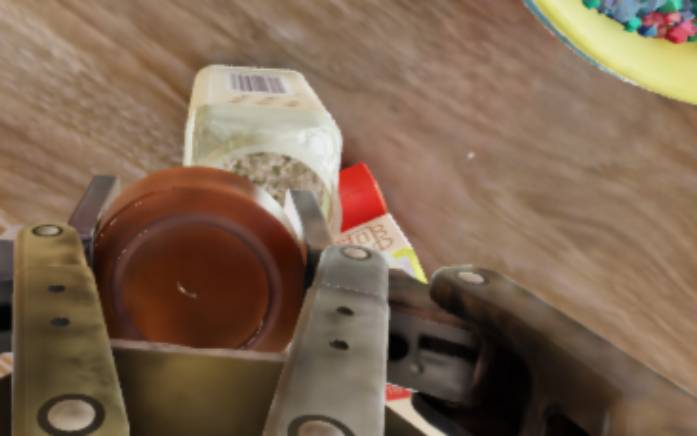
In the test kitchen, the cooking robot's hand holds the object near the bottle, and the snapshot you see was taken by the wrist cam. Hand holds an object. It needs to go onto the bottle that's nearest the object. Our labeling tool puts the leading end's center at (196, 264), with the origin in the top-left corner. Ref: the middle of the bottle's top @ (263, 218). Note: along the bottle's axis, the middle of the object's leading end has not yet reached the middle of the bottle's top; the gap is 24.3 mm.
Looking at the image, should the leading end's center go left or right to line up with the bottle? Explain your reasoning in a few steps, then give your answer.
Leading end at (196, 264), bottle at (263, 218)
Gap along the axis ≈ 24.3 mm
Pushed straight on, it lands at (199, 221)
Its miss has a component of 64.2 px left
Scale that way ≈ 4.02 px/mm
Offset = 64.2 / 4.02 = 16.0 mm
So: right

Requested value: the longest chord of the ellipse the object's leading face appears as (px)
209

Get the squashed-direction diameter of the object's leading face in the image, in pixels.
188

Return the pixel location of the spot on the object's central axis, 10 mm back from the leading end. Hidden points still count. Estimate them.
(195, 287)

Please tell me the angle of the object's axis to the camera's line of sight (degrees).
27

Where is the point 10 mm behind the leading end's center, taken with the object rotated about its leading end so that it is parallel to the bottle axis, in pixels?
(194, 286)
